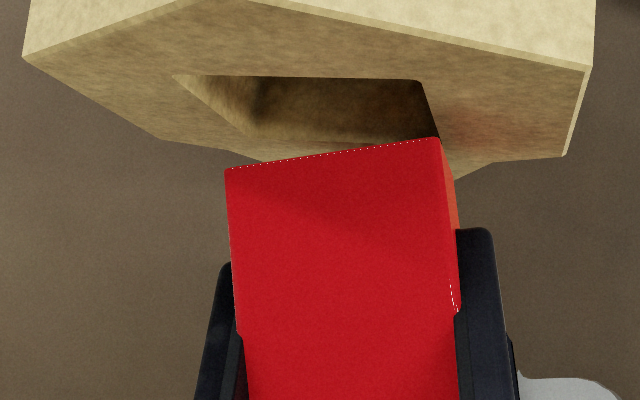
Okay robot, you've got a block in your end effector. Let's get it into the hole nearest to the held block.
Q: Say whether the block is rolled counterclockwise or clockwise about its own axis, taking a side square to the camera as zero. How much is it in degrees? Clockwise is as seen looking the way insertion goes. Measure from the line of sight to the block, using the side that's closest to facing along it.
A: counterclockwise, 10°
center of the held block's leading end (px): [347, 171]

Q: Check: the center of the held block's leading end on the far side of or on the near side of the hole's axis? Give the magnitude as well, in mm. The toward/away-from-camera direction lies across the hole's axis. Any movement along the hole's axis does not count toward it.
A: far side, 4.7 mm

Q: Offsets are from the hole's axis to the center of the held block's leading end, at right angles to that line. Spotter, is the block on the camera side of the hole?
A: No
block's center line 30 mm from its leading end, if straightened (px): [329, 360]
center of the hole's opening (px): [319, 113]
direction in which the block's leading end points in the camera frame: [-0.10, -0.98, 0.16]
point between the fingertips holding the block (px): [362, 281]

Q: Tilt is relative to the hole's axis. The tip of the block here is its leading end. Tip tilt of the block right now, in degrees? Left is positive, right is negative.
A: +12°

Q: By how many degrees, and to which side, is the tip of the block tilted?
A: 12° to the left
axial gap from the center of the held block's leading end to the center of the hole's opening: 7.7 mm

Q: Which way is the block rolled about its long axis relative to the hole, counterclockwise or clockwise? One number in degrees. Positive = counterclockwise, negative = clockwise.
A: 0
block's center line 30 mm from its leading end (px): [368, 360]
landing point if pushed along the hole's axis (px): [352, 125]
